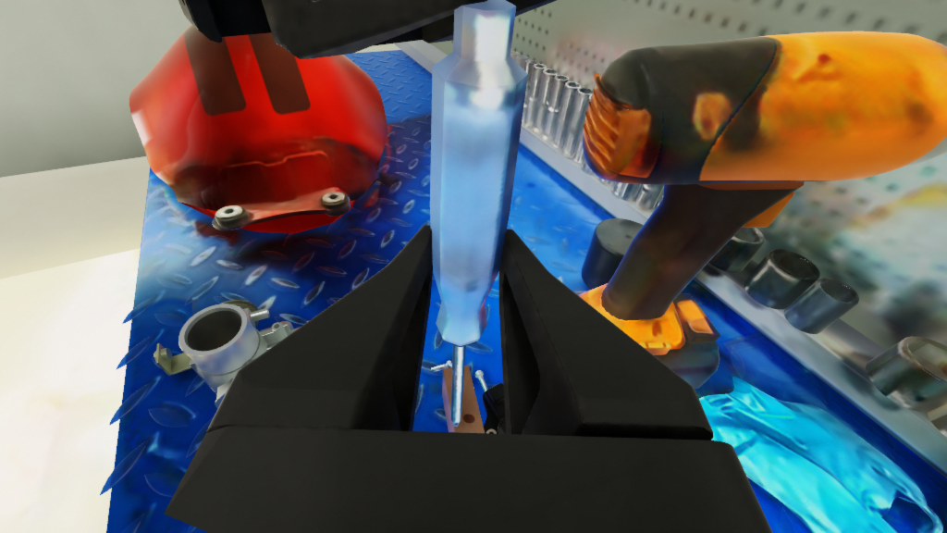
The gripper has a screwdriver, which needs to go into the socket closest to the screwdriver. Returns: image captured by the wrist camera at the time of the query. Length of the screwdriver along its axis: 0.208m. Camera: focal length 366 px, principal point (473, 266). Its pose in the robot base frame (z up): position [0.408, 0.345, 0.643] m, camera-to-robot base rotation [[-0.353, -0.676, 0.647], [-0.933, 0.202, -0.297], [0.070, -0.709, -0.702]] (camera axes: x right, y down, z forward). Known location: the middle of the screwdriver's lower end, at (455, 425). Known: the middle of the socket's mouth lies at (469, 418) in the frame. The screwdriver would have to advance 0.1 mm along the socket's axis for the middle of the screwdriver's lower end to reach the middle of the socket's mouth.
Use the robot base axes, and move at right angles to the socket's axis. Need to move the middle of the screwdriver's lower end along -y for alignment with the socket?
yes

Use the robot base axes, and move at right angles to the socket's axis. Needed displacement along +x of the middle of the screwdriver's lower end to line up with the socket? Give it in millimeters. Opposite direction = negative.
1.1

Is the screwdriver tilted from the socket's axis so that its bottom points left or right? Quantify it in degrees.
0°

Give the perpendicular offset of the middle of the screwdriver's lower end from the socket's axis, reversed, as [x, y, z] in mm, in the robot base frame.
[1.1, -8.8, 0.0]

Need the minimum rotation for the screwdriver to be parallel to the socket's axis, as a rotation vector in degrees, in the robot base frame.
[0, 0, 0]

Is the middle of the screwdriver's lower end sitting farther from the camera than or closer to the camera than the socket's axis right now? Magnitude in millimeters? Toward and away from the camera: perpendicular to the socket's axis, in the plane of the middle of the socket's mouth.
closer, 4.9 mm

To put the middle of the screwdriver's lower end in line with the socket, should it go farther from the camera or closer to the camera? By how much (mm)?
farther, 4.9 mm

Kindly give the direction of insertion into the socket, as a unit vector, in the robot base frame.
[0.00, 0.00, -1.00]

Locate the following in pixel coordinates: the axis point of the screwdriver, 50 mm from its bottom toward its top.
(458, 384)

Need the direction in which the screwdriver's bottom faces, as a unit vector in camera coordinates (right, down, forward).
[-0.06, 0.71, 0.70]

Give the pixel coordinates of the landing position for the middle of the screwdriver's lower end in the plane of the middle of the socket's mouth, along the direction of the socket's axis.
(455, 425)

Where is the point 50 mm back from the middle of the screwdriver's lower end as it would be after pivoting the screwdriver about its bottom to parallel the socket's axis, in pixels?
(459, 384)
